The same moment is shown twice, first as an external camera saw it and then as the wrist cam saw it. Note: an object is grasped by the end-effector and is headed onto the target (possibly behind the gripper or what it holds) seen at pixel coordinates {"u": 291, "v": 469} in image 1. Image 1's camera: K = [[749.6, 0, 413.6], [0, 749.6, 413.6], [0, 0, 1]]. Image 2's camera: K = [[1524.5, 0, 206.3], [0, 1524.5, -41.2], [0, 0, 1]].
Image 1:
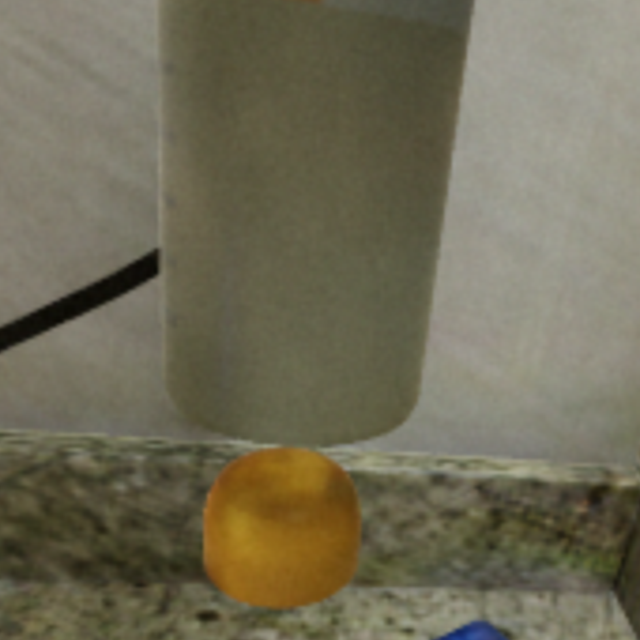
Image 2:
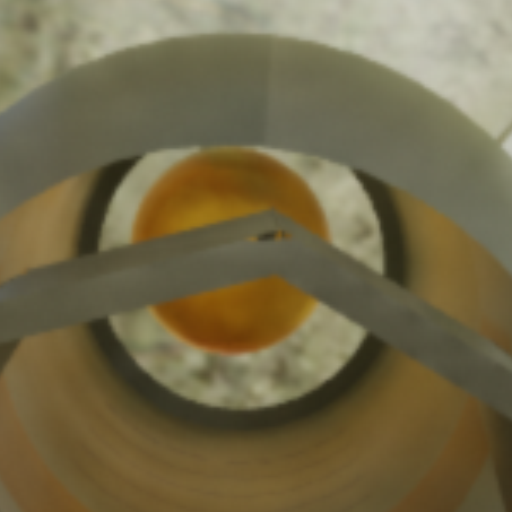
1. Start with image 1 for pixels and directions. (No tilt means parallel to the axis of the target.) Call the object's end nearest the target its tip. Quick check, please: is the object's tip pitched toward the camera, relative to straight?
Yes

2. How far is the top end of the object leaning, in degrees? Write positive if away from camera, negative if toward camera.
+3°
